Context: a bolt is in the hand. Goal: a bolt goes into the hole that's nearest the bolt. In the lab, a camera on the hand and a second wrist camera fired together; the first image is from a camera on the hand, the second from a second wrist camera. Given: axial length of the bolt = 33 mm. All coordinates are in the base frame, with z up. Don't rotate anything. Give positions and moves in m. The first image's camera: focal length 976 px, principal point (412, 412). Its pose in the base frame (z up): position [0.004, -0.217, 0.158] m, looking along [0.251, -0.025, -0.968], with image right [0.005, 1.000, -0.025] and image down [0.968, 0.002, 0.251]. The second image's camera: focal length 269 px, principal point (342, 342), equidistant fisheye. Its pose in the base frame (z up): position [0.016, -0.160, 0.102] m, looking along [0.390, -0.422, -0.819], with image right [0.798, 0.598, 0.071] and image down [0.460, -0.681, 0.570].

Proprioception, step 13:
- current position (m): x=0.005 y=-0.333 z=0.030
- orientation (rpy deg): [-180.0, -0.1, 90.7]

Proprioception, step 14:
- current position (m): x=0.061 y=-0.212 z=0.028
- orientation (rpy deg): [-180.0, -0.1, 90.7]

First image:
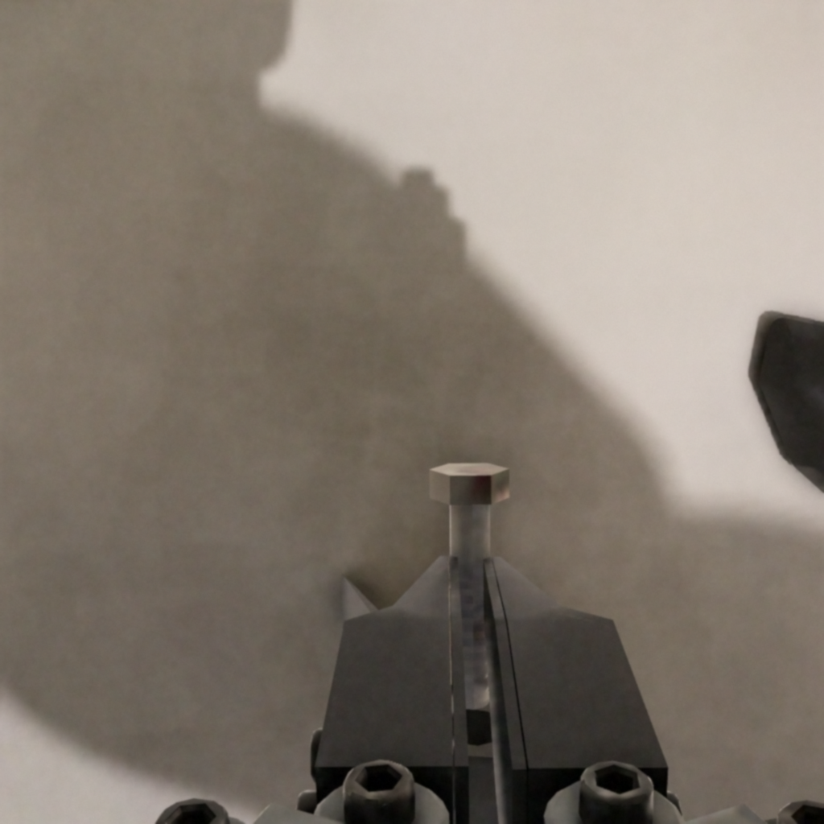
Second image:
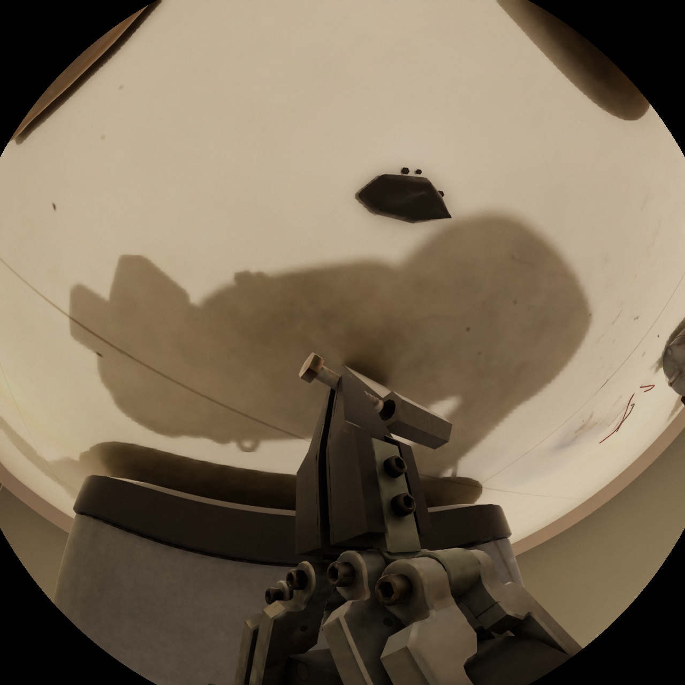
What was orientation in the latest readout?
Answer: [-180.0, -0.1, 90.7]

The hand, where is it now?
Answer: x=0.061 y=-0.212 z=0.028
